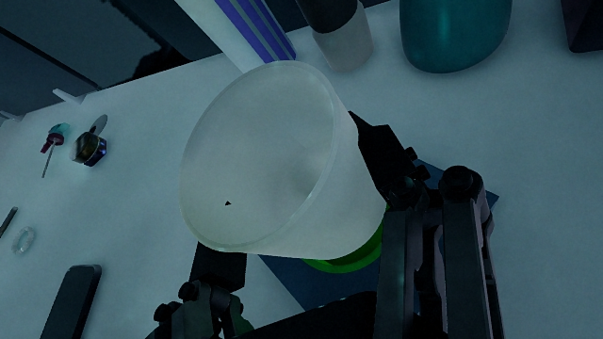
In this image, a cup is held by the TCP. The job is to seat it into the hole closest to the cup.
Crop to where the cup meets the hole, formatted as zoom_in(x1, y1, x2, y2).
zoom_in(220, 19, 540, 339)
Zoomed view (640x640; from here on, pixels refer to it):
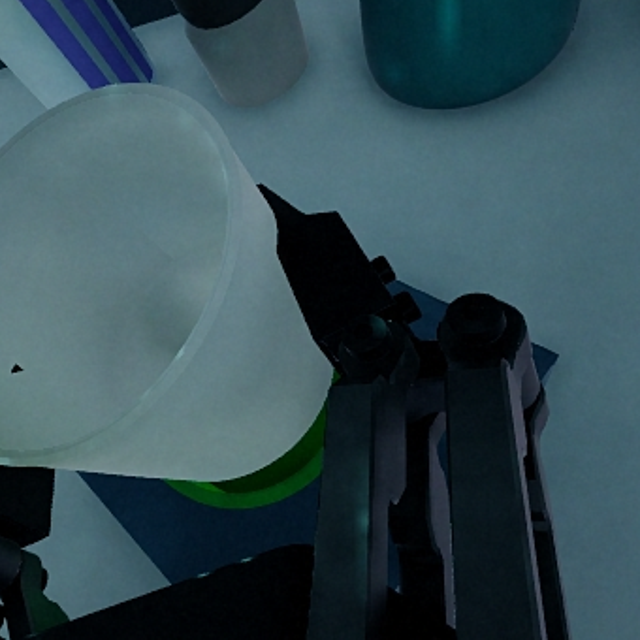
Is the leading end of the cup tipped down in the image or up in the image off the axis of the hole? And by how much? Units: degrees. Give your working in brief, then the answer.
Leading end at [215, 355]
50 mm back along its center line: [126, 300]
If it were straight, that would be at [134, 291]
The difference has a component of 7.0 px down in the image
At about 3.74 px/mm, that's 7.0 / 3.74 = 1.9 mm
Its tail end leans asin(1.9 / 50) = 2° that way, so its leading end points up in the image
Final answer: Up, 2°
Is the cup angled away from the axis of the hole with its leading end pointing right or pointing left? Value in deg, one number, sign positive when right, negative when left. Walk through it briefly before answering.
Leading end at [215, 355]
50 mm back along its center line: [126, 300]
If it were straight, that would be at [134, 291]
The difference has a component of 8.0 px left
At about 3.69 px/mm, that's 8.0 / 3.69 = 2.2 mm
Its tail end leans asin(2.2 / 50) = 3° that way, so its leading end points right
Final answer: 3
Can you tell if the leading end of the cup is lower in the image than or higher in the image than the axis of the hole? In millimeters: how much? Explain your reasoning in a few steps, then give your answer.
Leading end at [215, 355], hole at [232, 379]
Gap along the axis ≈ 31.2 mm
Pushed straight in, it lands at [248, 381]
Its miss has a component of 4.0 px down in the image
Scale that way ≈ 2.64 px/mm
Offset = 4.0 / 2.64 = 1.5 mm
Final answer: Lower, 1.5 mm
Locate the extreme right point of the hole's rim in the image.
[343, 363]
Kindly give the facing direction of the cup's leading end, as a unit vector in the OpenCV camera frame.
[0.51, 0.35, 0.79]
